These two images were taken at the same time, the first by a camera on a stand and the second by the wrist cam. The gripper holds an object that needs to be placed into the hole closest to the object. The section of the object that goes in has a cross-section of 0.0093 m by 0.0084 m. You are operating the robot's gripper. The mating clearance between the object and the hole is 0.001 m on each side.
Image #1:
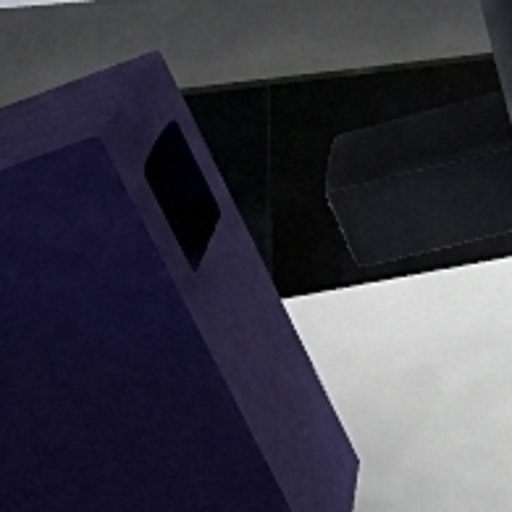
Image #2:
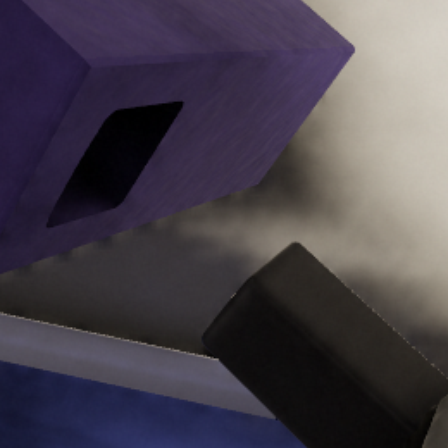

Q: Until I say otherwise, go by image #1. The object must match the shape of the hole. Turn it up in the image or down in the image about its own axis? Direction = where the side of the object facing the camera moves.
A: up
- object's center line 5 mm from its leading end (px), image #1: [401, 185]
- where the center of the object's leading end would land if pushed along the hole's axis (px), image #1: [200, 252]
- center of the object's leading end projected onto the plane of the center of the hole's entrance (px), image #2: [133, 181]
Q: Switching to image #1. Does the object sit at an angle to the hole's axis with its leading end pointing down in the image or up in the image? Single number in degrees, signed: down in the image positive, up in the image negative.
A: -5
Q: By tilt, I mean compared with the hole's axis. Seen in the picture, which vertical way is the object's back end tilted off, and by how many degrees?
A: Down, 5°
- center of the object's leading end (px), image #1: [344, 201]
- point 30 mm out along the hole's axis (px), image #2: [407, 444]
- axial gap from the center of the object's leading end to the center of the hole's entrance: 13.0 mm
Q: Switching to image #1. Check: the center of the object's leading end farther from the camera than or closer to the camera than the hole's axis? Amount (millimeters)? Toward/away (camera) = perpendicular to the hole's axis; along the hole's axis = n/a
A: 0.8 mm closer
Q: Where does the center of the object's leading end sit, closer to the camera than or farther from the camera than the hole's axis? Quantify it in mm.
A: 0.8 mm closer
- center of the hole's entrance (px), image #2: [114, 164]
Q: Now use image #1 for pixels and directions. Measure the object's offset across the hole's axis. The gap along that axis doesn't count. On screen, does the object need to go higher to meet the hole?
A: Yes
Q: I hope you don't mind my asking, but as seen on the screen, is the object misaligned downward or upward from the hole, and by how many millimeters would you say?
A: Downward, 5.3 mm
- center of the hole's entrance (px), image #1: [183, 191]
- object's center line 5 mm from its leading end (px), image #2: [291, 332]
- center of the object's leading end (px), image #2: [246, 289]
